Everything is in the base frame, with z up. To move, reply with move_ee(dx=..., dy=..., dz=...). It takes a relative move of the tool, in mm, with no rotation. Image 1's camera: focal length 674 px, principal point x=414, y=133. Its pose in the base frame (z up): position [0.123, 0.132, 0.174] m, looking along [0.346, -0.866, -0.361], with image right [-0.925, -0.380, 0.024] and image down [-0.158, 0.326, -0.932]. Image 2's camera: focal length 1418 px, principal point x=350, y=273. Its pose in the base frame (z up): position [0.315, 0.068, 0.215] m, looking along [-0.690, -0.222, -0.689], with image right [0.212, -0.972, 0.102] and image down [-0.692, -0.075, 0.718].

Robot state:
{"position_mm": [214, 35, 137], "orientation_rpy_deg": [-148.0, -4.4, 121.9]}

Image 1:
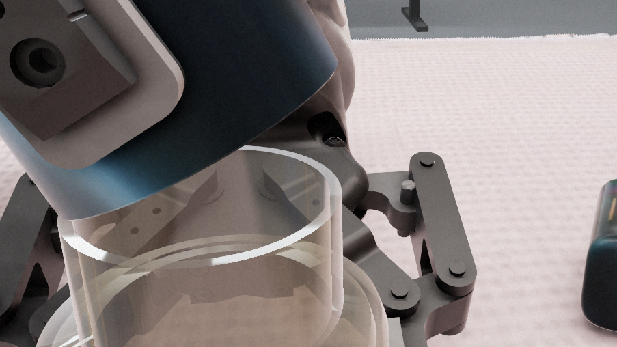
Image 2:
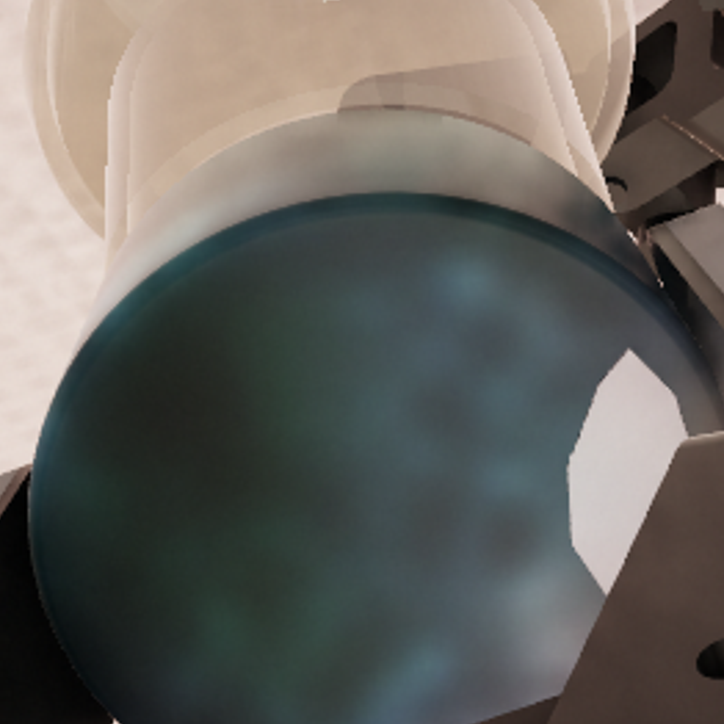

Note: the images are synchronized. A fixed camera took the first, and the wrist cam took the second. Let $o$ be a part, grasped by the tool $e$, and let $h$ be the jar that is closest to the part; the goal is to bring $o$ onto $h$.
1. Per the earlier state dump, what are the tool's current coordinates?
[214, 35, 137]

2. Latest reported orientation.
[-148.0, -4.4, 121.9]

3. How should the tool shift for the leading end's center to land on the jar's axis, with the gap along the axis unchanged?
move_ee(dx=1, dy=0, dz=0)
